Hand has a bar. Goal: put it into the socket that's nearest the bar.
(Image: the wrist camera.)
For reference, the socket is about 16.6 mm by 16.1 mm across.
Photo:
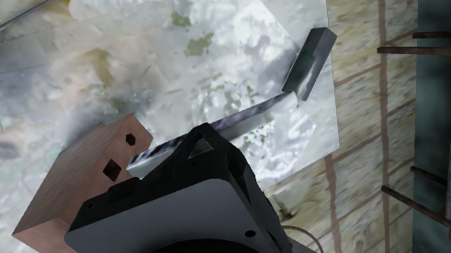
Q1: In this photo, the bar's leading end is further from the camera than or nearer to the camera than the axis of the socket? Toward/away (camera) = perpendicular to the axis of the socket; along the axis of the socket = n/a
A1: nearer

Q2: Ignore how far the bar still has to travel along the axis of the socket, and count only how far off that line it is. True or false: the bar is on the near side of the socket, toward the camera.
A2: True

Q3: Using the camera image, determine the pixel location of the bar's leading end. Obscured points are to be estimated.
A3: (133, 168)

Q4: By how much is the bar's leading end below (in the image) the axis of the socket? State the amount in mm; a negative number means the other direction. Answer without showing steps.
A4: 6.2

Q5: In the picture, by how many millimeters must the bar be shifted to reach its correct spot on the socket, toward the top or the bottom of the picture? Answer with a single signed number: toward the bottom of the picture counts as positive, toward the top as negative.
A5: -6.2 mm

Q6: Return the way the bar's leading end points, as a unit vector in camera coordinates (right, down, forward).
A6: [-0.89, 0.42, 0.19]

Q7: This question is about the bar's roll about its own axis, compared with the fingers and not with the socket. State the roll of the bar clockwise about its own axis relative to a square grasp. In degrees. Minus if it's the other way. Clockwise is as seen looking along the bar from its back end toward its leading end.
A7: 0

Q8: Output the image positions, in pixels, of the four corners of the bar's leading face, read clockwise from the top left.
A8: (130, 156), (140, 167), (135, 181), (124, 169)

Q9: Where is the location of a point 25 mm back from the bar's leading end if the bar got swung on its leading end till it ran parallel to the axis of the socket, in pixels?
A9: (155, 159)

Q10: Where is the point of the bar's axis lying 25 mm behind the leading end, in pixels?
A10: (157, 158)

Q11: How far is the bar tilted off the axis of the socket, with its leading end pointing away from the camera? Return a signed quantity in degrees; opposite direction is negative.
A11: -8

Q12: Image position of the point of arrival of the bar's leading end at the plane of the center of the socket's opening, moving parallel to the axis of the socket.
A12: (107, 179)

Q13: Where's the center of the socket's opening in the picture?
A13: (112, 170)
